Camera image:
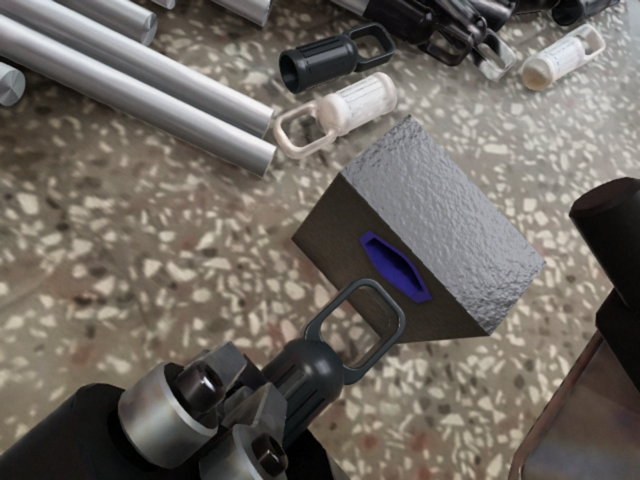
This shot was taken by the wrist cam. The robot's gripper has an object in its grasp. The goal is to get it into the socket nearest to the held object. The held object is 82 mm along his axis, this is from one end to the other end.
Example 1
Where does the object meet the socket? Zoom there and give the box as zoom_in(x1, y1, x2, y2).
zoom_in(220, 140, 550, 470)
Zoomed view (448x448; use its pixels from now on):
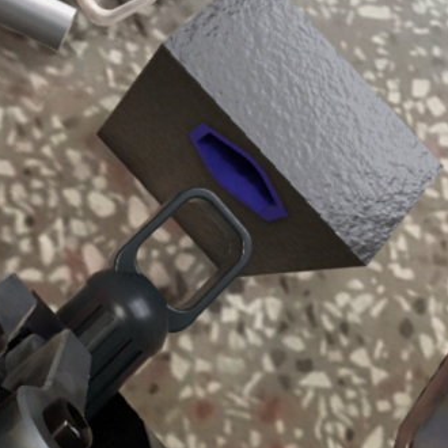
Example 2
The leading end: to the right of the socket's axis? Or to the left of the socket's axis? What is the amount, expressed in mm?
Right, 6.1 mm
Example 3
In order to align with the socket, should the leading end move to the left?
Yes
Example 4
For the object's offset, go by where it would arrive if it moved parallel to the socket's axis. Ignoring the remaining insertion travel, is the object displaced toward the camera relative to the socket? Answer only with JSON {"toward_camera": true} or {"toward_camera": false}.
{"toward_camera": true}
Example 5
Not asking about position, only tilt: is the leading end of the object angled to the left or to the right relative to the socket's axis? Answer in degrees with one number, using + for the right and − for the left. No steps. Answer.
1.7
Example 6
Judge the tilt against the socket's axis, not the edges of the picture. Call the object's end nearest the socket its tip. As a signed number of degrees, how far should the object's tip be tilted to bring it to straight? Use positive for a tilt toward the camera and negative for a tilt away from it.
-3.9°
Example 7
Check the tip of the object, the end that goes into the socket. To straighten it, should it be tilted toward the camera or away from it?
Away from it
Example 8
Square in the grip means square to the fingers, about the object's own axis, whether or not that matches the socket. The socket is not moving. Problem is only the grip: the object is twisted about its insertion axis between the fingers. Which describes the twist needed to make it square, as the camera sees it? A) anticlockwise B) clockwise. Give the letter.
B
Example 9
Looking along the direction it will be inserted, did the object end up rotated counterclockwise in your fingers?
Yes
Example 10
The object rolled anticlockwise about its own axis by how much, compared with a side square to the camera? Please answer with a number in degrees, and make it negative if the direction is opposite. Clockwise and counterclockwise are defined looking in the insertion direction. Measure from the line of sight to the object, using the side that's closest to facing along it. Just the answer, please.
-11.1
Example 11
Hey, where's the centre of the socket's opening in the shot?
[236, 173]
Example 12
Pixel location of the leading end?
[225, 213]
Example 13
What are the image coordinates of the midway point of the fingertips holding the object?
[70, 353]
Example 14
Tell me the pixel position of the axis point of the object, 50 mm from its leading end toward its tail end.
[99, 337]
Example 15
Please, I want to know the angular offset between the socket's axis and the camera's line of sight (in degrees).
63.7°
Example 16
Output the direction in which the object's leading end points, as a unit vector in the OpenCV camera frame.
[0.72, -0.62, 0.30]
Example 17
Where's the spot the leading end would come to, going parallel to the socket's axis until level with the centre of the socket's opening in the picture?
[261, 175]
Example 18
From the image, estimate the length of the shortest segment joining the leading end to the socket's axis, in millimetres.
12.3 mm
